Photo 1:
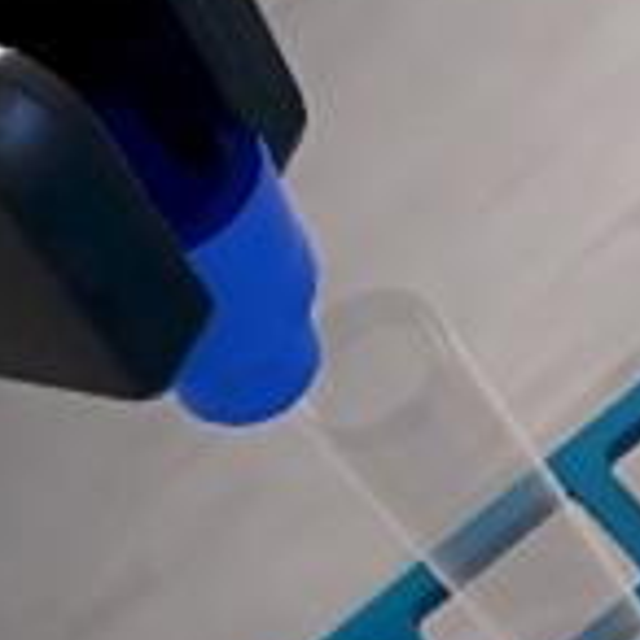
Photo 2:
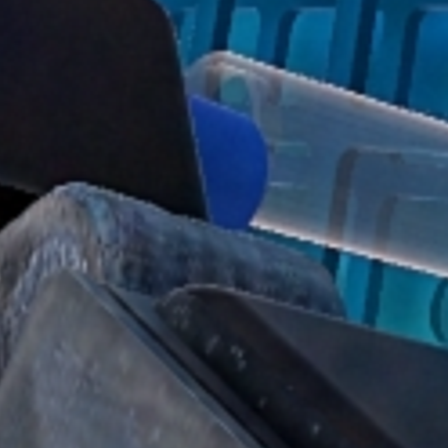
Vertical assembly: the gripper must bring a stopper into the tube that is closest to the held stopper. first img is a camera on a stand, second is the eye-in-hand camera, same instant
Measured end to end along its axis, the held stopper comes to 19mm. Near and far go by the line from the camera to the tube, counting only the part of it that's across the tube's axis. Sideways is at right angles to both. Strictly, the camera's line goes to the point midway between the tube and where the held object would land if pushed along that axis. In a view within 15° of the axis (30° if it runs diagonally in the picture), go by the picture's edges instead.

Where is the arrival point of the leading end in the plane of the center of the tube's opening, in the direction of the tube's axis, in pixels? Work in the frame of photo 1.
(263, 384)
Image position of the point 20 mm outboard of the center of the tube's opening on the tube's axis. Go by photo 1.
(205, 167)
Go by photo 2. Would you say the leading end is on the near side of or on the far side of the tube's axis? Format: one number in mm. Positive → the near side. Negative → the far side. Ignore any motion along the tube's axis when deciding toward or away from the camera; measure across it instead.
6.4
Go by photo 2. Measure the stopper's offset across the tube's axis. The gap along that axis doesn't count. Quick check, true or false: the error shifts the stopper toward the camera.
True
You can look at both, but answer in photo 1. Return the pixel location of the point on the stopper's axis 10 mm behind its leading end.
(199, 274)
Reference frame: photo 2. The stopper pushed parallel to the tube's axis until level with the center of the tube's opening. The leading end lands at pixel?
(250, 191)
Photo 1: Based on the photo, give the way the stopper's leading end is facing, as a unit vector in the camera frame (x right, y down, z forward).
[0.09, 0.51, 0.85]
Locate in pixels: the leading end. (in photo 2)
(233, 186)
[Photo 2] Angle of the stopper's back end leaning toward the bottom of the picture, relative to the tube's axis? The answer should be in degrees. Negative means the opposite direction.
-4
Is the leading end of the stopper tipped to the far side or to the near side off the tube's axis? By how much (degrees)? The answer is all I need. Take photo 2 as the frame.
10° to the near side
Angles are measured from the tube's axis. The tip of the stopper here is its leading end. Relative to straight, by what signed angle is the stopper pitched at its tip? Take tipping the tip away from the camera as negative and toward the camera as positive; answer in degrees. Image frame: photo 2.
+10°
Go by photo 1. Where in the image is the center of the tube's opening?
(364, 363)
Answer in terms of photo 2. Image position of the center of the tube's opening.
(208, 129)
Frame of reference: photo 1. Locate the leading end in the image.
(250, 370)
